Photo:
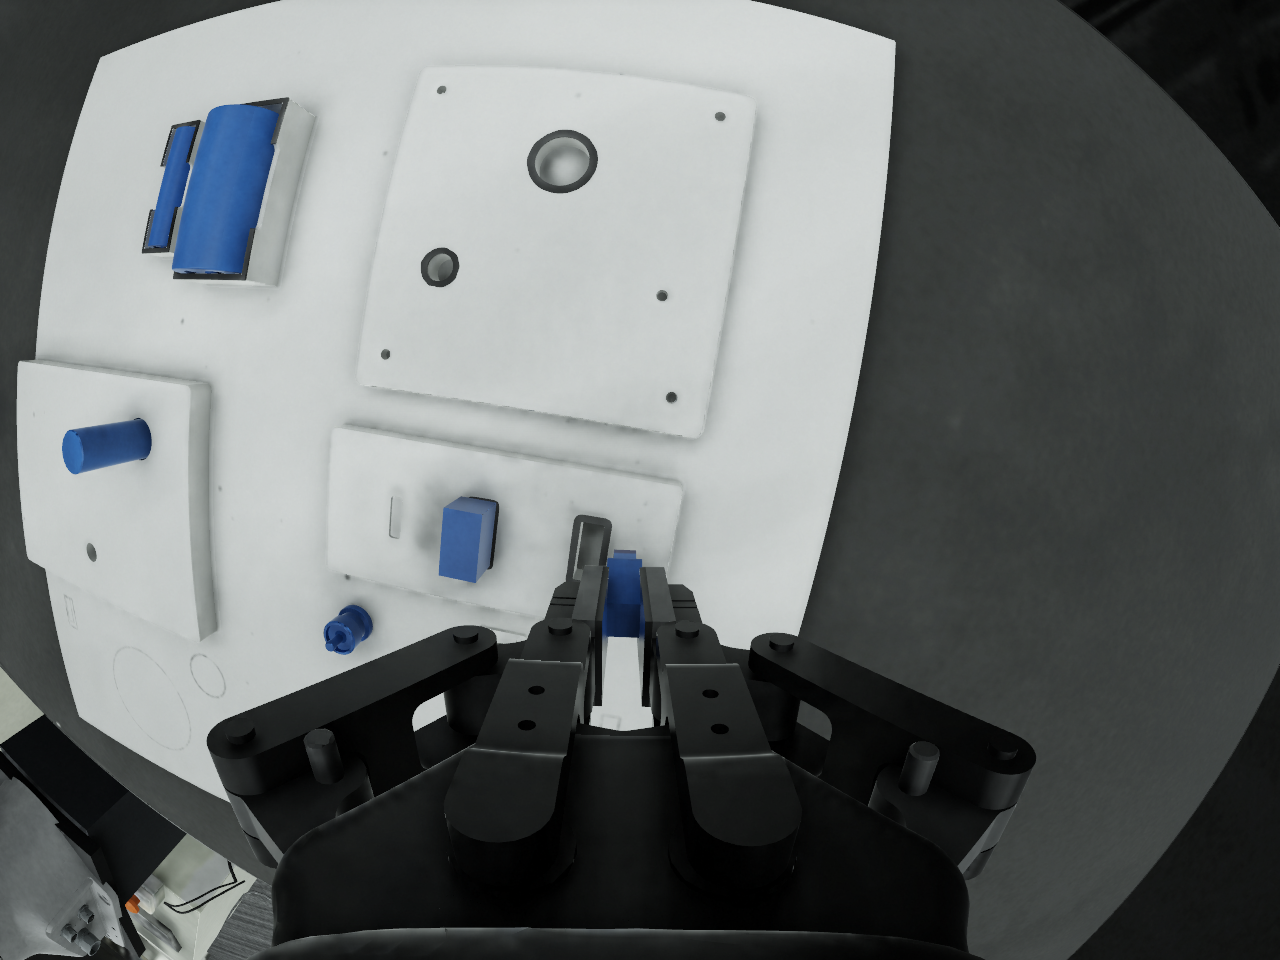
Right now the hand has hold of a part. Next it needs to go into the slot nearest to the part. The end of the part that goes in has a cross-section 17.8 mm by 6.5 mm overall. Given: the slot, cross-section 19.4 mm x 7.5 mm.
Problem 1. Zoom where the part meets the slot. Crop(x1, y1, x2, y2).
crop(530, 470, 700, 640)
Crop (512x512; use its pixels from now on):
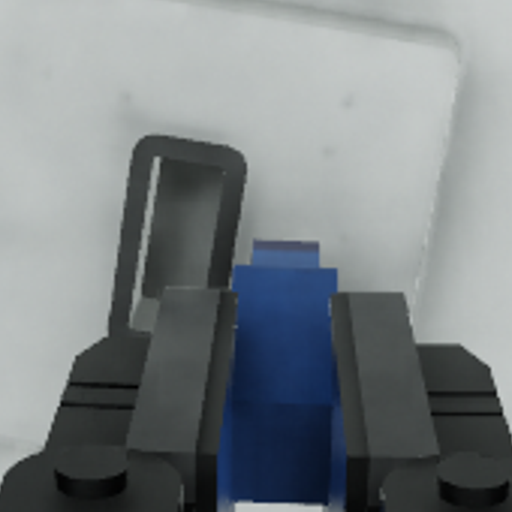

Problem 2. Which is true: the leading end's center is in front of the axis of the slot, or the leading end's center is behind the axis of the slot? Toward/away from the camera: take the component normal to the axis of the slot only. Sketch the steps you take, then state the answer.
Leading end at [282, 324], slot at [175, 250]
Gap along the axis ≈ 9.7 mm
Pushed straight in, it lands at [286, 292]
Its miss has a component of 17.4 px away from the viewer
Scale that way ≈ 9.18 px/mm
Offset = 17.4 / 9.18 = 1.9 mm
Answer: behind

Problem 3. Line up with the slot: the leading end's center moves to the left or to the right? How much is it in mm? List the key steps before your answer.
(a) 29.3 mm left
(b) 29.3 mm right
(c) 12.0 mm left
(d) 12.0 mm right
Leading end at [282, 324], slot at [175, 250]
Gap along the axis ≈ 9.7 mm
Pushed straight in, it lands at [286, 292]
Its miss has a component of 116.6 px to the right
Scale that way ≈ 9.74 px/mm
Offset = 116.6 / 9.74 = 12.0 mm
Answer: c

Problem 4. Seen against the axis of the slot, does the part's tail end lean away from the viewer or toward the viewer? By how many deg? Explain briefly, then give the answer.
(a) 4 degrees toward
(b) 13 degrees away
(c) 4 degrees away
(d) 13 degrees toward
Leading end at [282, 324]
20 mm back along its center line: [280, 419]
If it were straight, that would be at [273, 404]
The difference has a component of 14.2 px away from the viewer
At about 10.52 px/mm, that's 14.2 / 10.52 = 1.3 mm
Its tail end leans asin(1.3 / 20) = 4° that way, so its leading end points toward the viewer
Answer: c

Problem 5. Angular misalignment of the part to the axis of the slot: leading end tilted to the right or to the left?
left

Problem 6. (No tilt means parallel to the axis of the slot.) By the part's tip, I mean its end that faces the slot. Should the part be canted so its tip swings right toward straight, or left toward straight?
Right

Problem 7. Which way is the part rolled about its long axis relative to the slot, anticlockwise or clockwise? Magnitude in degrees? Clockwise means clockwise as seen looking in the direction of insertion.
7 degrees anticlockwise

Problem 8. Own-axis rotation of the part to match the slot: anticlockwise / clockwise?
clockwise

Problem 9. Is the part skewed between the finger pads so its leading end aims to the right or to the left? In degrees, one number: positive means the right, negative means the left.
0

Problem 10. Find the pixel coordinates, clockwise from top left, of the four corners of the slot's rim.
[153, 154], [226, 167], [197, 343], [127, 330]

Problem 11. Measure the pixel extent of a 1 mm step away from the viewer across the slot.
9.2

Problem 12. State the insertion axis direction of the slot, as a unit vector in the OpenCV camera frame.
[0.01, -0.18, 0.98]

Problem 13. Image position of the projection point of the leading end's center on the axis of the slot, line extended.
[166, 281]
